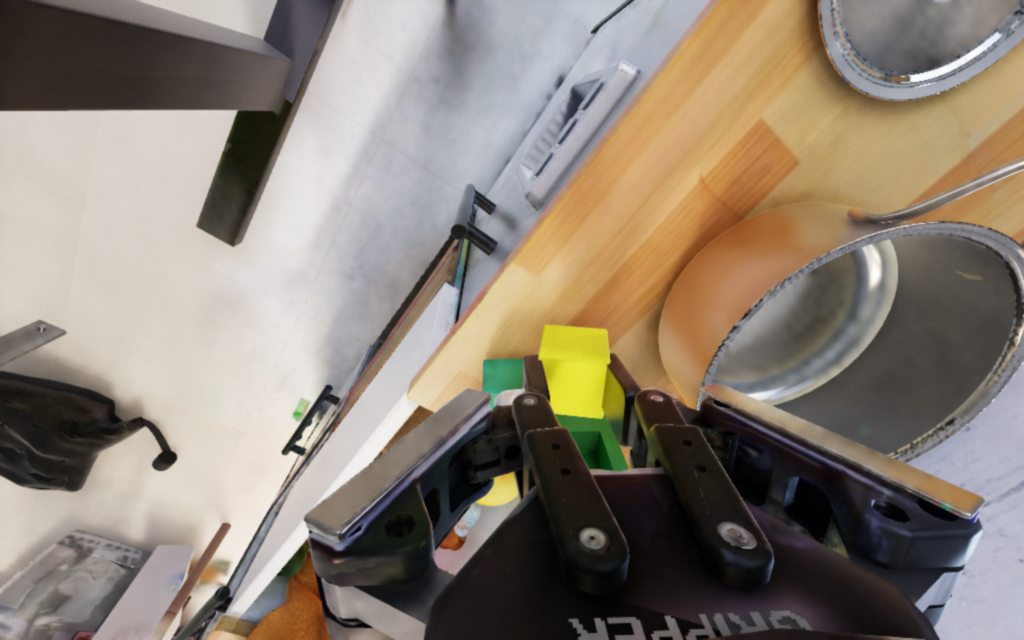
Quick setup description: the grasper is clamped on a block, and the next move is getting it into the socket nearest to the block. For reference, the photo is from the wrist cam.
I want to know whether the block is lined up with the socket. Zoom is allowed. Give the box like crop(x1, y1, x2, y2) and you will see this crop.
crop(420, 320, 660, 560)
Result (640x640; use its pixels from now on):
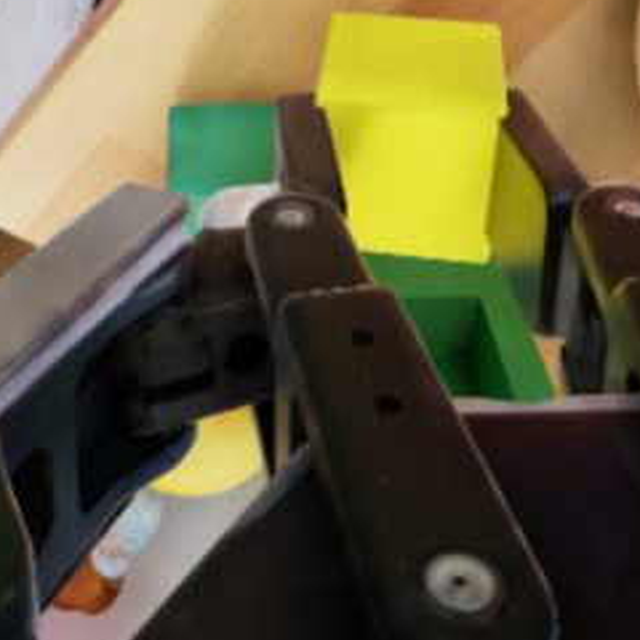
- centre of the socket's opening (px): (422, 353)
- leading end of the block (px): (400, 200)
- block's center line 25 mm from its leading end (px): (410, 80)
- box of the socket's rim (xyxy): [336, 296, 520, 419]
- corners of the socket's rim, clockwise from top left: (336, 299), (479, 296), (520, 414), (357, 419)
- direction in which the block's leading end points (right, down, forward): [0.00, 0.88, 0.47]
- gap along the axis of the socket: 42.3 mm
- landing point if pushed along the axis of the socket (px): (381, 371)
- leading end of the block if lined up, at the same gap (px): (445, 184)
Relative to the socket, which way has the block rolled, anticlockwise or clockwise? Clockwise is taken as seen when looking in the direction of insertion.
clockwise
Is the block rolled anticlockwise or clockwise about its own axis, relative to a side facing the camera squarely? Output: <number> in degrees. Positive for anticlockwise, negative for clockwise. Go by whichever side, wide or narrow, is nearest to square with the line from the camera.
1
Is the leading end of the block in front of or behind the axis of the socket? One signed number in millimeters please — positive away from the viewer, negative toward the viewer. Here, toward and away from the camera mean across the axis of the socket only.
-6.6
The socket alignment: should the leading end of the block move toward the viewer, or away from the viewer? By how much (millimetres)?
away, 6.6 mm
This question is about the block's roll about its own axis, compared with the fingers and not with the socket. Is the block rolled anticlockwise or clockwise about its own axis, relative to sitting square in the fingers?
clockwise
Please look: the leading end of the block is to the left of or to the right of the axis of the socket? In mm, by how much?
left, 7.5 mm
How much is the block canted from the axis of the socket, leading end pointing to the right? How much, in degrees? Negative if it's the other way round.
1
